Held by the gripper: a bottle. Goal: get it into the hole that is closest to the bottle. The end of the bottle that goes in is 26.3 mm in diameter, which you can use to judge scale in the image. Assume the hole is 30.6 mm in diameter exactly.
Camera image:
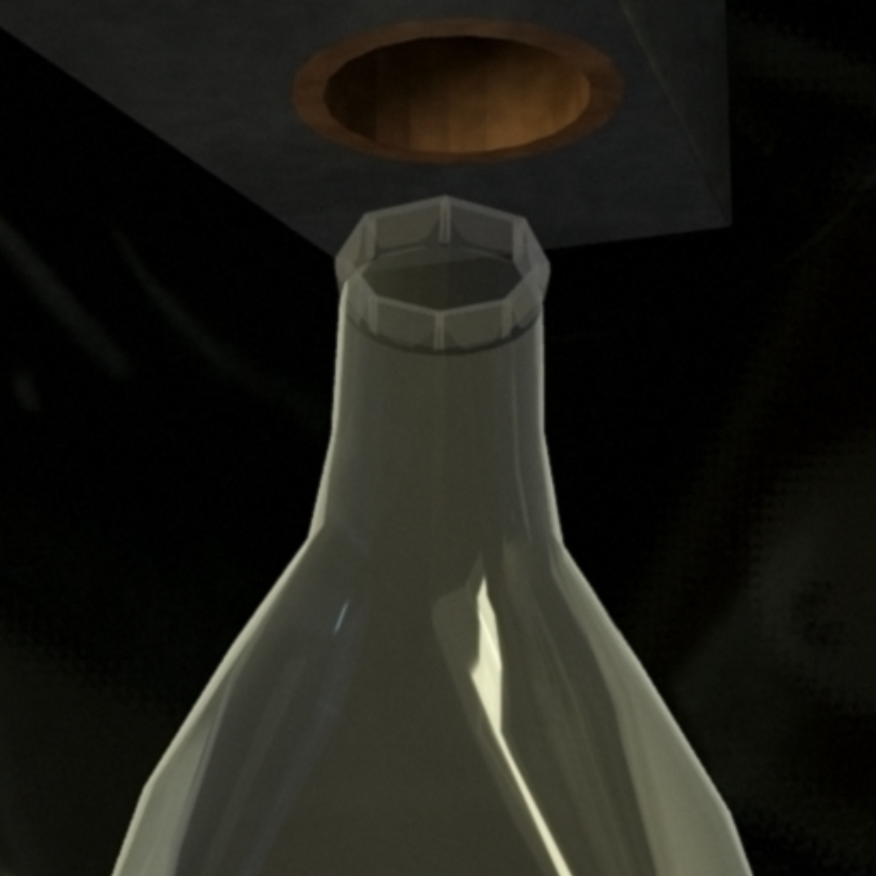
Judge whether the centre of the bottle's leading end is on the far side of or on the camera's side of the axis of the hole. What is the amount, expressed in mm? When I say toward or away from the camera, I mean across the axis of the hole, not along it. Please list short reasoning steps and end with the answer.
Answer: Leading end at [442, 260], hole at [456, 99]
Gap along the axis ≈ 16.0 mm
Pushed straight in, it lands at [442, 134]
Its miss has a component of 34.6 px away from the camera
Scale that way ≈ 3.56 px/mm
Offset = 34.6 / 3.56 = 9.7 mm
Final answer: 9.7 mm to the far side
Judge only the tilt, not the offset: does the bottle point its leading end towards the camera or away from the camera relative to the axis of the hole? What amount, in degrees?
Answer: 16° away
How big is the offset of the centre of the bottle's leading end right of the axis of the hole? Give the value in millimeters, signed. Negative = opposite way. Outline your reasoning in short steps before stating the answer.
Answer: Leading end at [442, 260], hole at [456, 99]
Gap along the axis ≈ 16.0 mm
Pushed straight in, it lands at [442, 134]
Its miss has a component of 13.6 px left
Scale that way ≈ 8.43 px/mm
Offset = 13.6 / 8.43 = 1.6 mm
Final answer: -1.6
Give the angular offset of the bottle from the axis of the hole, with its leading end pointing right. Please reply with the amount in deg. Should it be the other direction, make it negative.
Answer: 1
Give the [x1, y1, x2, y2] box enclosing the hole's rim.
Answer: [324, 35, 589, 152]
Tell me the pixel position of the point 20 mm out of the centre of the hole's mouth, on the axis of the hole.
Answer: [456, 267]
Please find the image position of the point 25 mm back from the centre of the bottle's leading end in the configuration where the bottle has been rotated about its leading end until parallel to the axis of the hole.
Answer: [441, 464]
